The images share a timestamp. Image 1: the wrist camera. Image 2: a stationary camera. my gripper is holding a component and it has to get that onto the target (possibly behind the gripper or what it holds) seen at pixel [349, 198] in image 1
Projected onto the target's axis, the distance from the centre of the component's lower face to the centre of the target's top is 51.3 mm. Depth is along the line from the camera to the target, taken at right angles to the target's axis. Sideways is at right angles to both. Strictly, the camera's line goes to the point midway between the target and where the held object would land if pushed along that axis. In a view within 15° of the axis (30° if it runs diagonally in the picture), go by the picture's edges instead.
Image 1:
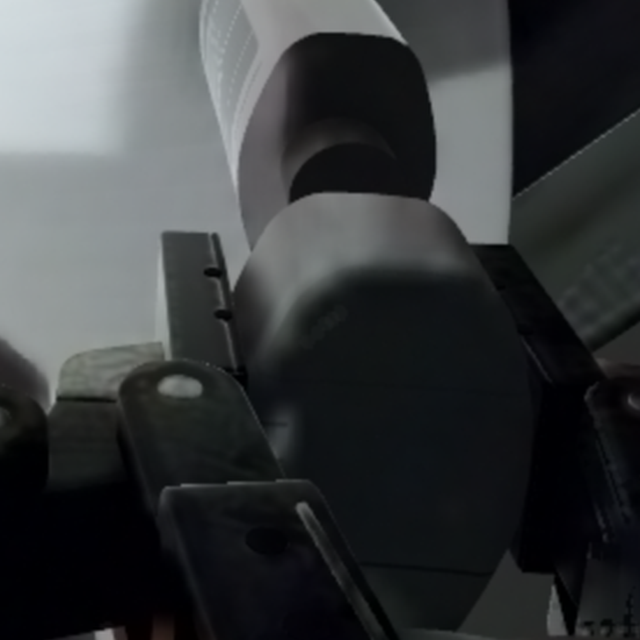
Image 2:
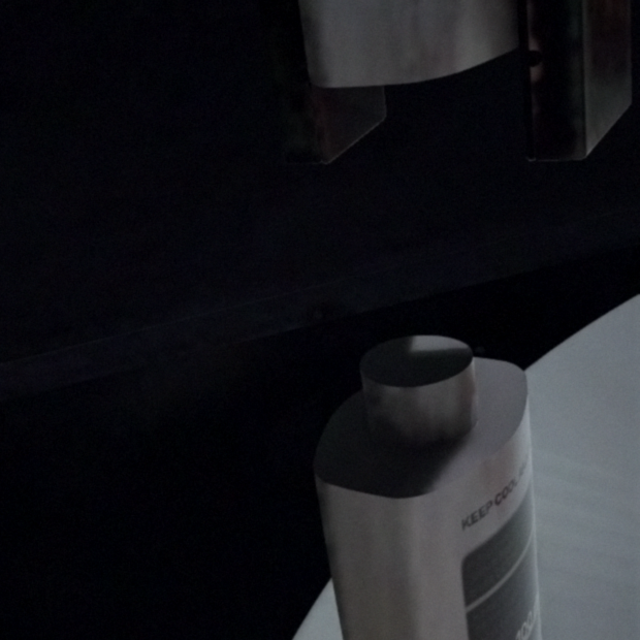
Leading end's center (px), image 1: (345, 375)
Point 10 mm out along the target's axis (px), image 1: (360, 224)
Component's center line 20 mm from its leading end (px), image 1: (379, 474)
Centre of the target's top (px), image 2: (415, 358)
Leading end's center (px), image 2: (444, 35)
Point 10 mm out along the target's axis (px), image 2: (409, 304)
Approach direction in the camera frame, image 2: [0.23, 0.86, 0.46]
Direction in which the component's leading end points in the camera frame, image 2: [0.24, 0.86, 0.46]
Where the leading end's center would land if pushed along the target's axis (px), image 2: (471, 360)
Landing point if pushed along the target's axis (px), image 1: (289, 205)
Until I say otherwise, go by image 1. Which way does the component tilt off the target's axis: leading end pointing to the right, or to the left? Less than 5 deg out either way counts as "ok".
ok
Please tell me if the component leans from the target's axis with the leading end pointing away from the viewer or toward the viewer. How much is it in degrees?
0 deg
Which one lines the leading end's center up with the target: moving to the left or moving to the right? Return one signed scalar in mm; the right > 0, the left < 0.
8.7
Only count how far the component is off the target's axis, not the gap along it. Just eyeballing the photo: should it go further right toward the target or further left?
It should go further right.
